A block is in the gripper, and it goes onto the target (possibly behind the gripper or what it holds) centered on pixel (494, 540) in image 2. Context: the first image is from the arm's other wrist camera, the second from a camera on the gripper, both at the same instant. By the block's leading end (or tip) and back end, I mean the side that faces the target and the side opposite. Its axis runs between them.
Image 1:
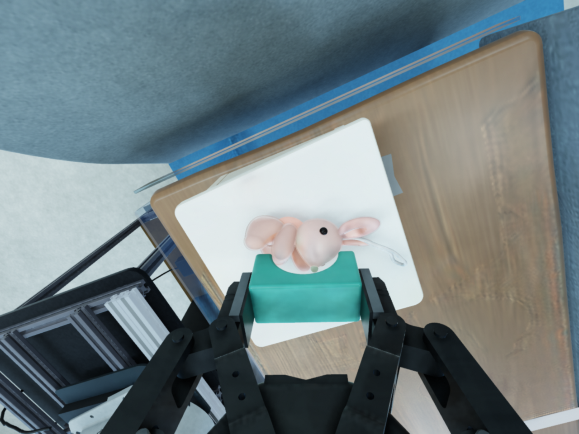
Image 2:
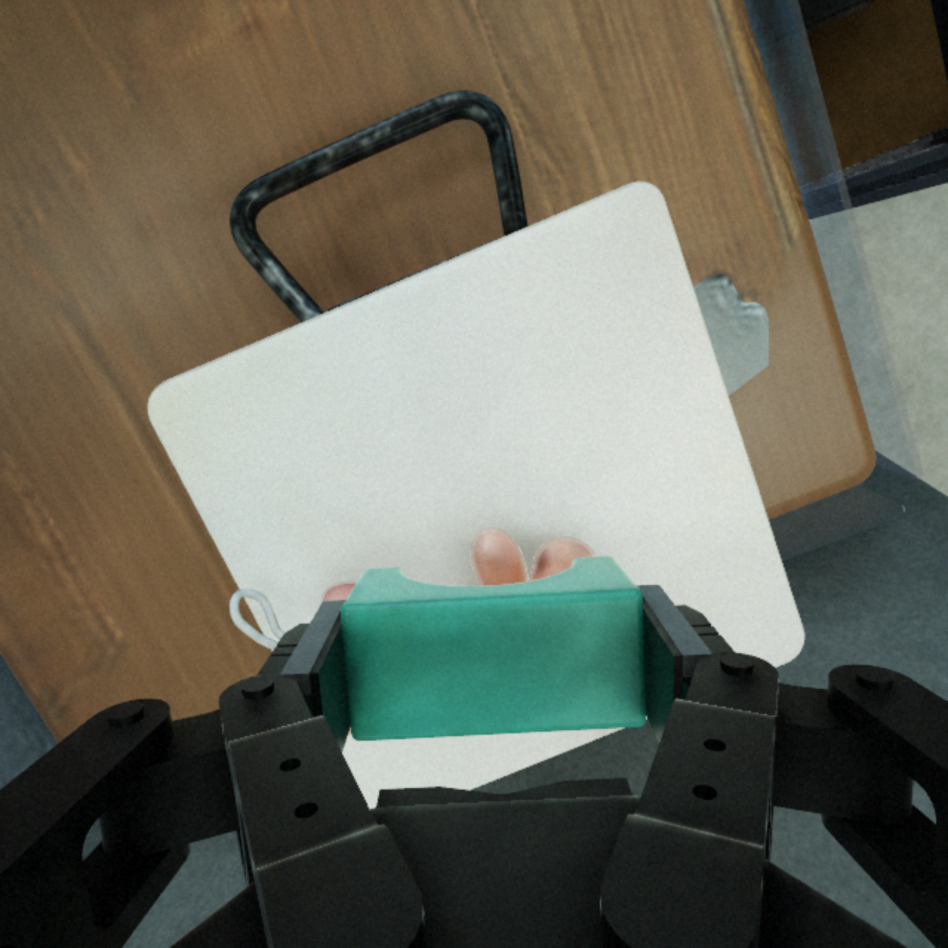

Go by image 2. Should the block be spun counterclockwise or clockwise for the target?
Counterclockwise

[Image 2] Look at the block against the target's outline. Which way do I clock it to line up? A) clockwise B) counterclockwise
B

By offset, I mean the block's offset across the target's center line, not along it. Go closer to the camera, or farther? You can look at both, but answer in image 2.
Closer.

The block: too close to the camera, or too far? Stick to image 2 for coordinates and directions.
Too far

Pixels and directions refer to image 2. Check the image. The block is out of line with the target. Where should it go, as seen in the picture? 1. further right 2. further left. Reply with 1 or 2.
1

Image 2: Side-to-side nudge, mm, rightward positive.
3.0 mm

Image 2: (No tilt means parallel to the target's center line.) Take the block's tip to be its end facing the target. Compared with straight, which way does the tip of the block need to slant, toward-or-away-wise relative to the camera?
Toward the camera

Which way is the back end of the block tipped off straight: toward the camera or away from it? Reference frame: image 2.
The back end is tipped toward the camera.
